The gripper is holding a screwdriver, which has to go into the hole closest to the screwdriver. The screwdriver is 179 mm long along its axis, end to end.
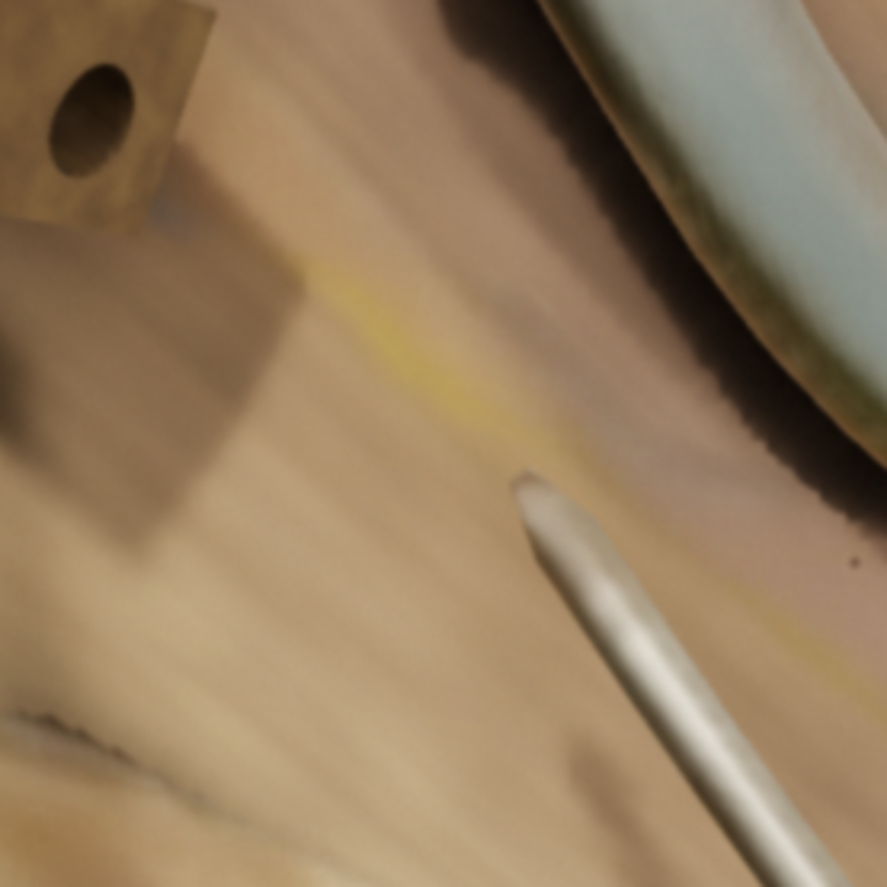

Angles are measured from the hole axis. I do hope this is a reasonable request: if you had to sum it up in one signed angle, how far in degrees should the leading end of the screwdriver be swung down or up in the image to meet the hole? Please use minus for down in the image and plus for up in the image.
-16°
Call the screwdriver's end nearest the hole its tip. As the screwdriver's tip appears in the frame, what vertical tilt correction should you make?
Tip tilted down
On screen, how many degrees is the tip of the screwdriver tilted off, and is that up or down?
16°, up
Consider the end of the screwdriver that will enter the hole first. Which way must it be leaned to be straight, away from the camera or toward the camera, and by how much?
Toward the camera, 4°
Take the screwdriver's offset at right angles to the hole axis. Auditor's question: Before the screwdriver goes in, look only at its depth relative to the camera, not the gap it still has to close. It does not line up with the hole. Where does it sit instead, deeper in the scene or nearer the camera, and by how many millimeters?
Deeper in the scene, 2.1 mm
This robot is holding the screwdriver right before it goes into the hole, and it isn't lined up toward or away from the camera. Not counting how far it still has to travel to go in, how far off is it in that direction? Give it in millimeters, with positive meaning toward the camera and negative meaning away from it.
-2.1 mm
